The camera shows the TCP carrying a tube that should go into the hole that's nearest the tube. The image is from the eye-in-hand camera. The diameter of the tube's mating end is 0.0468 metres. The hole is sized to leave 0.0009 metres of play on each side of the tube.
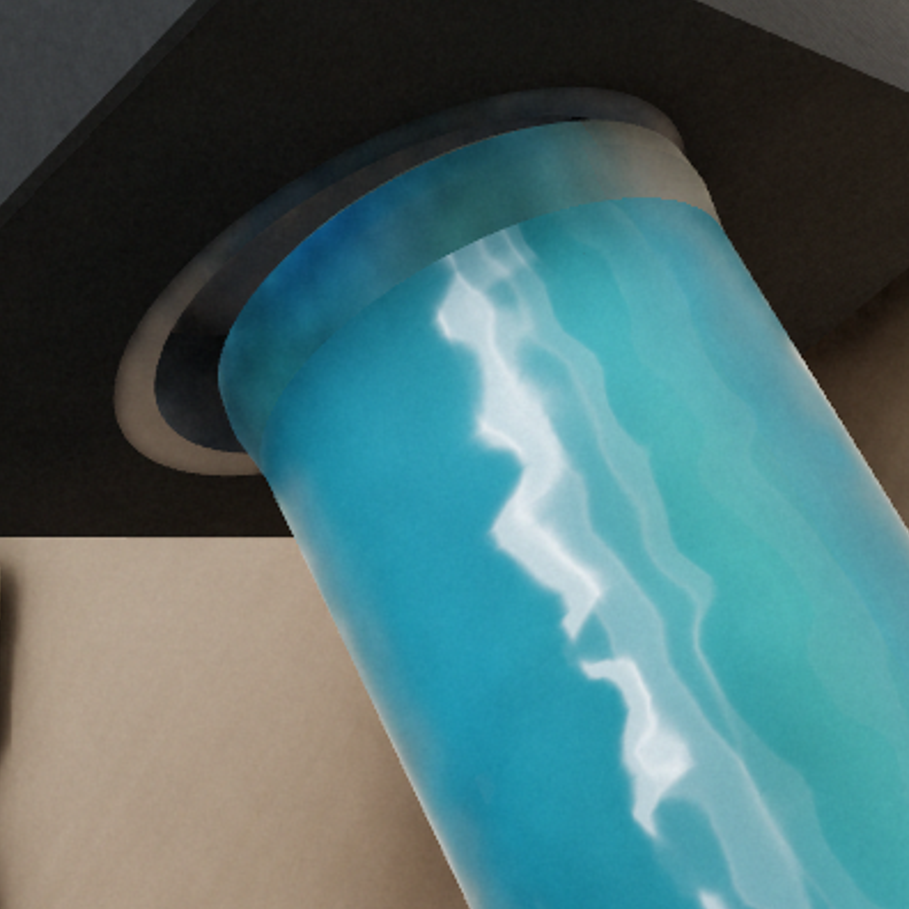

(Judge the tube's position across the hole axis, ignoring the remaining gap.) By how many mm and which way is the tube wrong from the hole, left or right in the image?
4 mm right
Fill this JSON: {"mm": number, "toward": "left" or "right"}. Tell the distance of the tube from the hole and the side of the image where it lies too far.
{"mm": 4, "toward": "right"}
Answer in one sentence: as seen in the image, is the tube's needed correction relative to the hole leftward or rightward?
Its needed correction is leftward.
